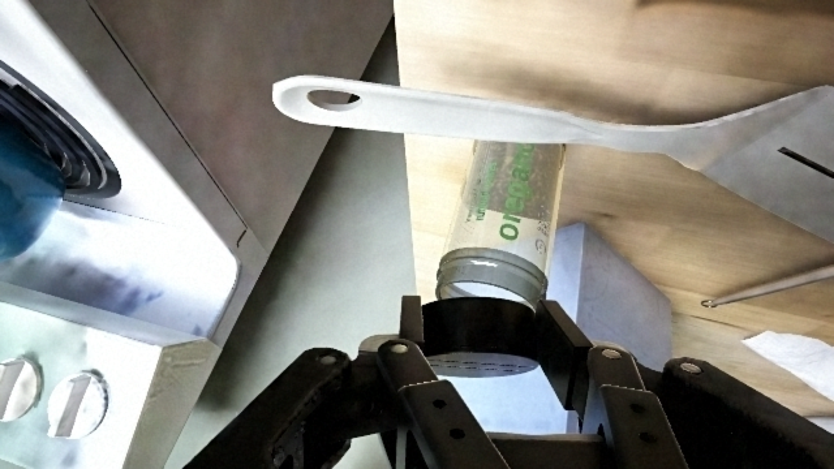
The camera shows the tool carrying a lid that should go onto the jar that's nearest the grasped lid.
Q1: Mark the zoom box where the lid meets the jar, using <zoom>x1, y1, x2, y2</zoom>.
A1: <zoom>380, 230, 590, 440</zoom>
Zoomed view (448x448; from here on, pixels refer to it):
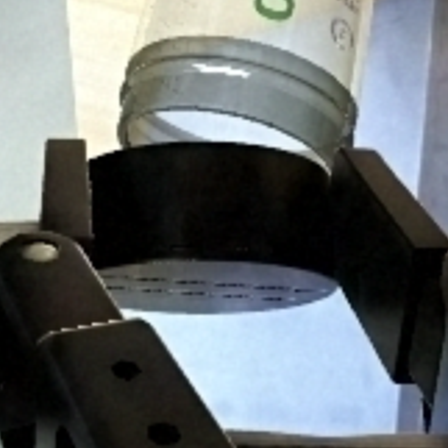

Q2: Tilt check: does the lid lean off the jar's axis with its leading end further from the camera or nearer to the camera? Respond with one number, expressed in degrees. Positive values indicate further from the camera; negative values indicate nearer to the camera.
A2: -4

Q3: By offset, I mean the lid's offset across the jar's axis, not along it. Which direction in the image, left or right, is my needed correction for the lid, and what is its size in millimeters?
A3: Right, 4.4 mm

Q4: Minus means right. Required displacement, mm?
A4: -4.4 mm

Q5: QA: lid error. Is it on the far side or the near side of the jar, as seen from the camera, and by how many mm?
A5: Near side, 3.6 mm

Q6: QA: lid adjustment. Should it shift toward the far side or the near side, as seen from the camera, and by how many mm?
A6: Far side, 3.6 mm

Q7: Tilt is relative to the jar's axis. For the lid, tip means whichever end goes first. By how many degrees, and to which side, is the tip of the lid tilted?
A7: 14° to the left

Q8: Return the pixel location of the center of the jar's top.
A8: (224, 161)

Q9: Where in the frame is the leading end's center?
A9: (195, 184)

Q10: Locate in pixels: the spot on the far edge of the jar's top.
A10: (214, 200)

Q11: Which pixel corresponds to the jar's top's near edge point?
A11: (236, 112)

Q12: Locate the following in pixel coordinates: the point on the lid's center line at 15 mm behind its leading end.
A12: (198, 264)

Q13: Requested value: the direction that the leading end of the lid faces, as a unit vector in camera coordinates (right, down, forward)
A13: [0.02, -0.88, 0.47]

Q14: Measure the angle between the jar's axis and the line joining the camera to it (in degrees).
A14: 67 degrees

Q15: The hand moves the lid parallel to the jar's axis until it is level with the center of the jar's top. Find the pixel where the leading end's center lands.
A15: (203, 148)

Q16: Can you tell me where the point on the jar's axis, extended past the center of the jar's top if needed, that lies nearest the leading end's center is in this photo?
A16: (217, 197)
